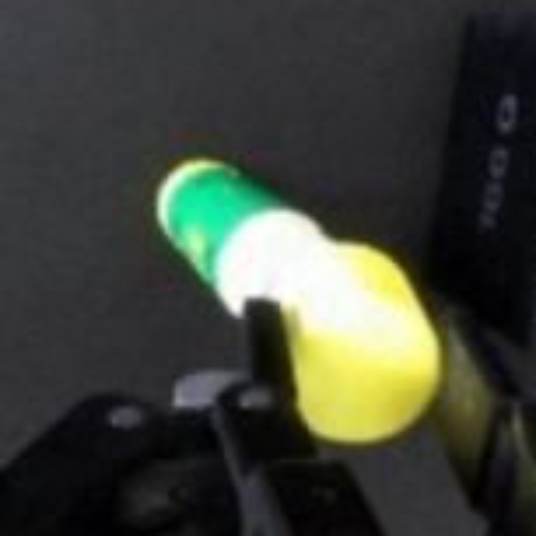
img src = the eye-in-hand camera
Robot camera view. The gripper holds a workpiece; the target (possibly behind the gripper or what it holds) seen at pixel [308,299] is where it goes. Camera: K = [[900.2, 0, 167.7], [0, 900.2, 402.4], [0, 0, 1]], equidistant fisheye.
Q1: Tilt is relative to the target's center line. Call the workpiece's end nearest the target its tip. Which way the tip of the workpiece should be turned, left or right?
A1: It should be turned to the left.

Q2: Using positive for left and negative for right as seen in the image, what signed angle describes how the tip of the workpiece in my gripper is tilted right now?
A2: -12°

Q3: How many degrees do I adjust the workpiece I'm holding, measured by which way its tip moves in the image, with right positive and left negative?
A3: -12°

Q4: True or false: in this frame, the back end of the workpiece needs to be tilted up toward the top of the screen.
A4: True

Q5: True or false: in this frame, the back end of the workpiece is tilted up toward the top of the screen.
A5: False

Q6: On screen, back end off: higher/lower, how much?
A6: Lower, 6°

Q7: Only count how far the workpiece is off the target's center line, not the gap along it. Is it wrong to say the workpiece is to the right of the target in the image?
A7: No

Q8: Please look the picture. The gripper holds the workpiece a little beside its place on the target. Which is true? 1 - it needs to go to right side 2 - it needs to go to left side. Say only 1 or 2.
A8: 2

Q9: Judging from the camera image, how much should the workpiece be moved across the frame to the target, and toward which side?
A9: 4.9 mm toward the left
